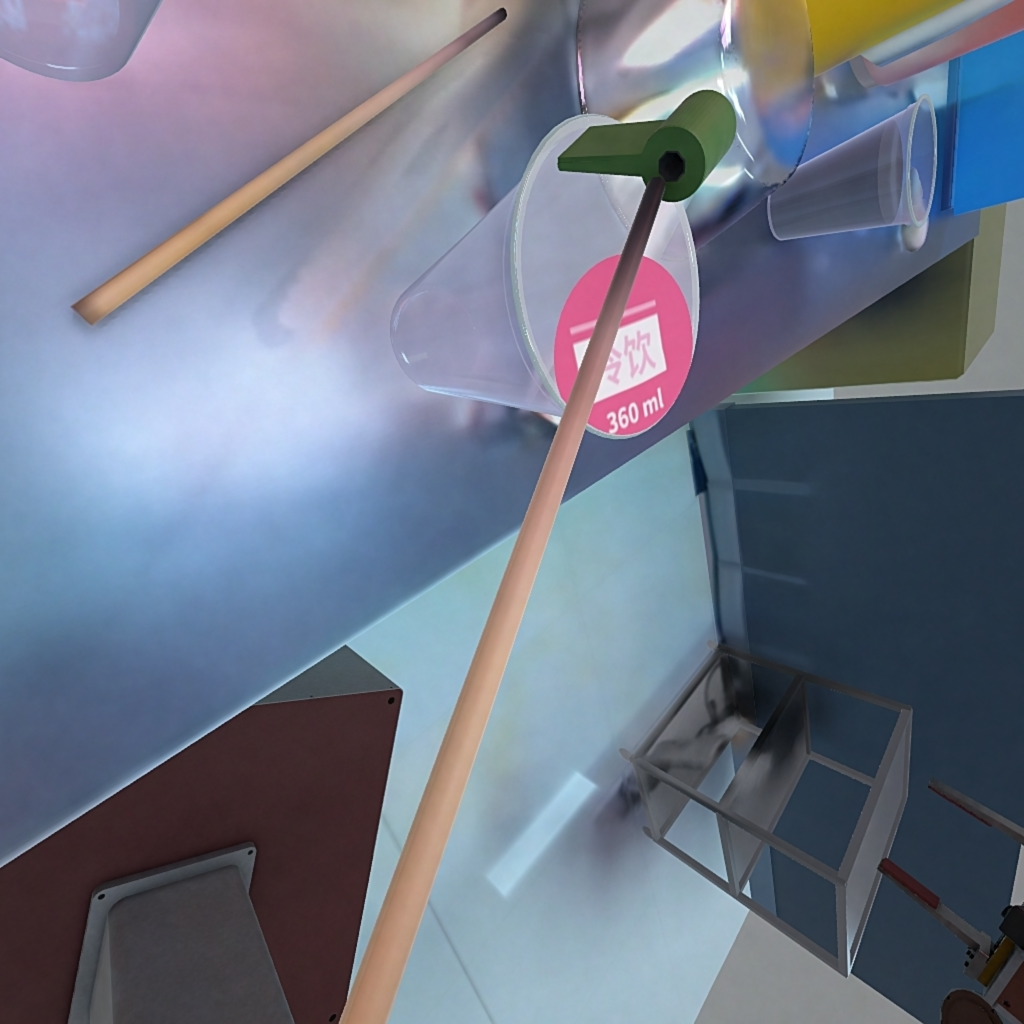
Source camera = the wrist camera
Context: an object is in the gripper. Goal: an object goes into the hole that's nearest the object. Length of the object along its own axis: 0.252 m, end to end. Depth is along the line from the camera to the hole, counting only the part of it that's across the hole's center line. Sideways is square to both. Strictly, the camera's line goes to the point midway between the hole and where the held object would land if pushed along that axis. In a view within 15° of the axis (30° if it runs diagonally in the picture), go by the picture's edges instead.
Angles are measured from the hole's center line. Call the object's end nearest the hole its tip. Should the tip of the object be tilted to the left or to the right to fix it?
The tip should be tilted to the right.

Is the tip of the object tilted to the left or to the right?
The tip is tilted to the left.

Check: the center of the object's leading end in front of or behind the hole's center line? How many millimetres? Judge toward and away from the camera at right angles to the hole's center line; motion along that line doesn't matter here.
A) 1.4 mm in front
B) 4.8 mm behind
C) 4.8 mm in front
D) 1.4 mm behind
B

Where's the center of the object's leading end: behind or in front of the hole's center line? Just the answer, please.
behind
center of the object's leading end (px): [656, 185]
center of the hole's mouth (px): [671, 166]
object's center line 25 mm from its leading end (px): [632, 254]
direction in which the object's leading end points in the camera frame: [0.33, -0.89, 0.32]
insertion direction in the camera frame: [0.54, -0.76, 0.36]
